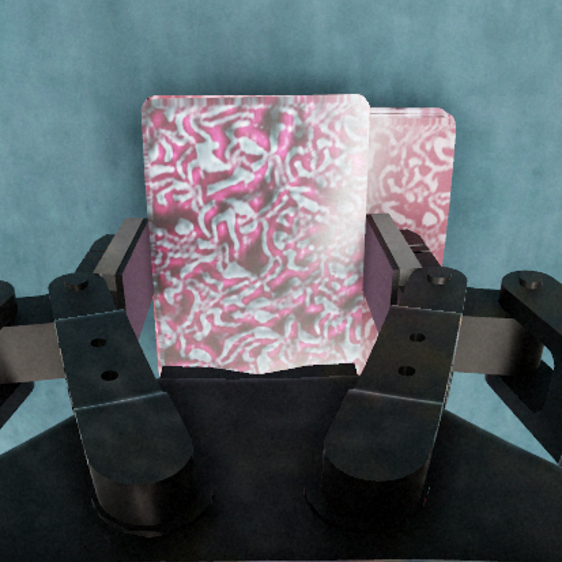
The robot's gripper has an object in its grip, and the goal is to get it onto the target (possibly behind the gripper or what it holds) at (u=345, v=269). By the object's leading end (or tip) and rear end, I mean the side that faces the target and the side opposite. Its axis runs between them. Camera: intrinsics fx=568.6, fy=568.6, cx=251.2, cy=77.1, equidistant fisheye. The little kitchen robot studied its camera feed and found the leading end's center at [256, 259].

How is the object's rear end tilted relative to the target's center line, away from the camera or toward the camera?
toward

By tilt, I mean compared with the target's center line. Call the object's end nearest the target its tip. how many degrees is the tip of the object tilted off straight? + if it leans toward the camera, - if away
-2°

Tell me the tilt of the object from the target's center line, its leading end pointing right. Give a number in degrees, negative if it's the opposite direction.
-1

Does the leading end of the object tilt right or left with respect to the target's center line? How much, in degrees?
left, 1°

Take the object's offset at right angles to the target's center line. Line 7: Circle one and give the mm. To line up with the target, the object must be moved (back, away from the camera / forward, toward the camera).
Back, away from the camera, 10 mm

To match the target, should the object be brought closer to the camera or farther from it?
Farther

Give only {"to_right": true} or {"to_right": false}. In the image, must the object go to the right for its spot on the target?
{"to_right": true}

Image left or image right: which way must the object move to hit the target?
Image right

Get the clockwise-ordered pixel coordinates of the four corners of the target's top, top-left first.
[242, 114], [457, 115], [424, 386], [241, 392]

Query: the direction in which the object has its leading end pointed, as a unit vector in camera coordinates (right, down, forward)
[0.01, -0.09, 1.00]

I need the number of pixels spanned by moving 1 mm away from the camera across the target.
3.0

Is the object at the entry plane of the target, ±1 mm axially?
no

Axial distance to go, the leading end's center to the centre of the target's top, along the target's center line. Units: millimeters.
5 mm

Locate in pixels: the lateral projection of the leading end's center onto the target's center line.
[347, 277]

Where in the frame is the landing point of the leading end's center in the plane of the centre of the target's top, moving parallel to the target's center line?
[257, 252]
